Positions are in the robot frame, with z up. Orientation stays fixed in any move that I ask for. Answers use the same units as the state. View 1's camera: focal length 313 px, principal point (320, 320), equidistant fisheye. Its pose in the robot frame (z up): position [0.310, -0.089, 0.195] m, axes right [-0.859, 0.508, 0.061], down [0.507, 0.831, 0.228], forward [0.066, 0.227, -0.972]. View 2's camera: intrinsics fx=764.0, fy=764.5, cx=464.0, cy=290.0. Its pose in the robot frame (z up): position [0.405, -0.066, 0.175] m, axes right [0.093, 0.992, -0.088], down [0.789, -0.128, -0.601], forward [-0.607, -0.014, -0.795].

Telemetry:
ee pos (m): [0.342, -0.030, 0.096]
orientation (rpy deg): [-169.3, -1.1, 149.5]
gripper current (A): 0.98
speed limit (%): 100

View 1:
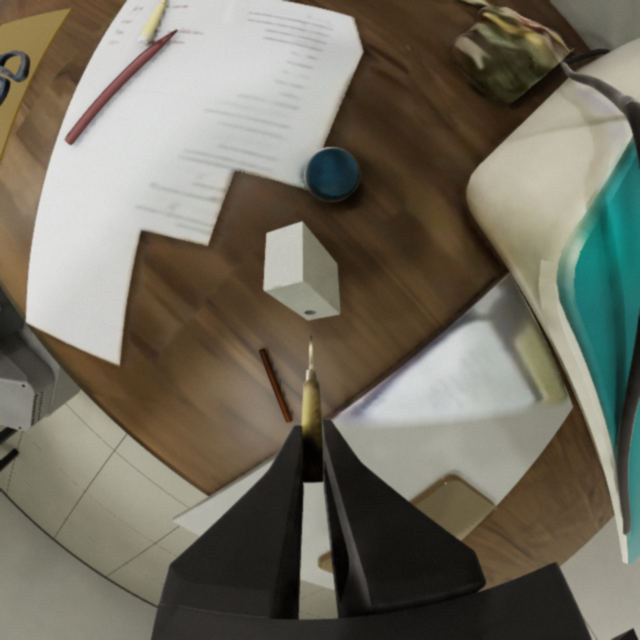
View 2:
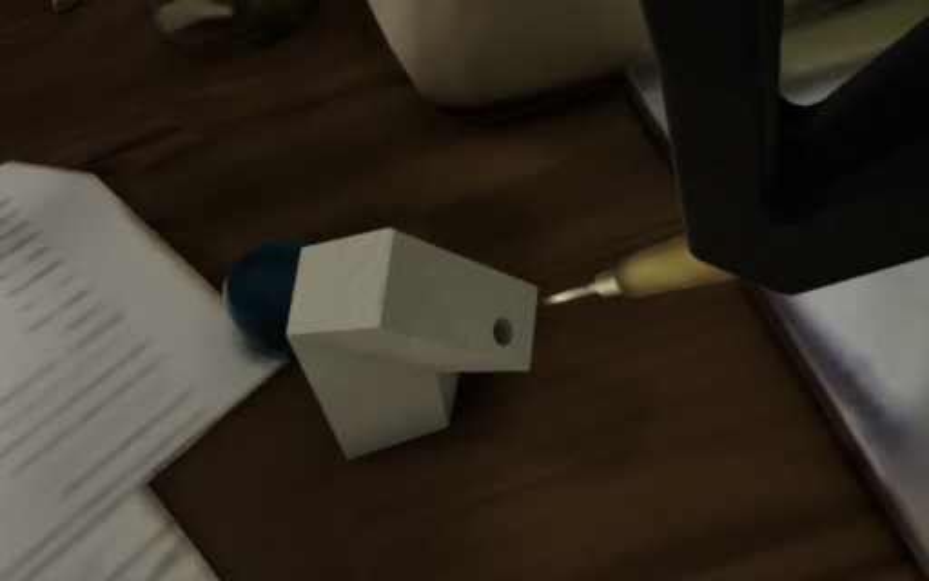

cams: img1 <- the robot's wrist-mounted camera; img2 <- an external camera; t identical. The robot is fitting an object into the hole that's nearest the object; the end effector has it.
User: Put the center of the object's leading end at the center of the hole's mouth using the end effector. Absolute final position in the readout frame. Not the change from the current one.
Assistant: [0.338, -0.036, 0.083]
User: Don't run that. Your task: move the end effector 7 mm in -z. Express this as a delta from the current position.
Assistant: [0.000, 0.000, -0.007]
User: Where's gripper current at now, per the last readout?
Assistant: 0.98 A
